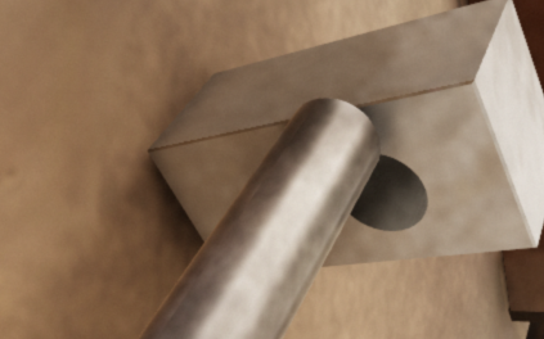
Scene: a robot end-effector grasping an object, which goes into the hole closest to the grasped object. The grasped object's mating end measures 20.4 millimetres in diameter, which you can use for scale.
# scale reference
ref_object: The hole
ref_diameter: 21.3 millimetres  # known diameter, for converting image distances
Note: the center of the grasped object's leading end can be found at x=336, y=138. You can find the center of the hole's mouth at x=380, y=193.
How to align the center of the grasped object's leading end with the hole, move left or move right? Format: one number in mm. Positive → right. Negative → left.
13.8
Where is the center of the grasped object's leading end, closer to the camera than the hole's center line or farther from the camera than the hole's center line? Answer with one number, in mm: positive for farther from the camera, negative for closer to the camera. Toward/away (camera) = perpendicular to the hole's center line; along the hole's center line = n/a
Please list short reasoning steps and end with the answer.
Leading end at x=336, y=138, hole at x=380, y=193
Gap along the axis ≈ 0.8 mm
Pushed straight in, it lands at x=337, y=135
Its miss has a component of 31.9 px closer to the camera
Scale that way ≈ 3.54 px/mm
Offset = 31.9 / 3.54 = 9.0 mm
Answer: -9.0
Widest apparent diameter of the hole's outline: 98 px
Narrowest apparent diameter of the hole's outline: 72 px
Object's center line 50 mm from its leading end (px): x=235, y=300
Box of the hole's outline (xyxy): [334, 153, 427, 231]
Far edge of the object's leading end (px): x=320, y=170
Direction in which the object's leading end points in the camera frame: [0.40, -0.63, 0.67]
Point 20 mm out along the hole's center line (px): x=351, y=254
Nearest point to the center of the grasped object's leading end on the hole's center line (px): x=379, y=195
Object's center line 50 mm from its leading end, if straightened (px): x=240, y=305
